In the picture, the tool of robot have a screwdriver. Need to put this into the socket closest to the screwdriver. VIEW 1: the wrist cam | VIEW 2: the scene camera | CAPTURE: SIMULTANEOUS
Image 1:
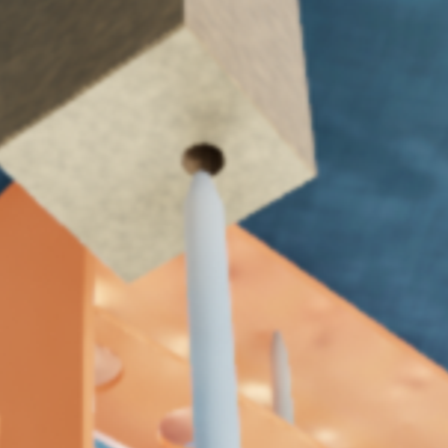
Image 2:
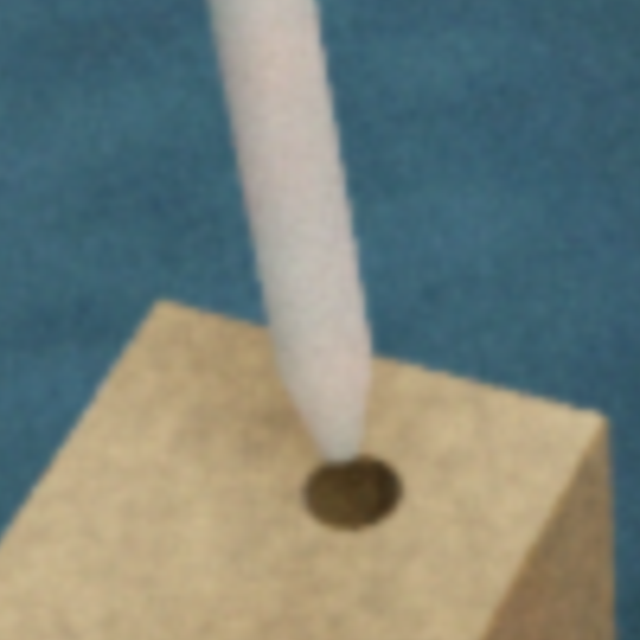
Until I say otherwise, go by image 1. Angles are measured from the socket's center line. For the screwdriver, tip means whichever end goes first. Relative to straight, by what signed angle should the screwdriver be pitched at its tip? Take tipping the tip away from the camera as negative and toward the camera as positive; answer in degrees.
+6°
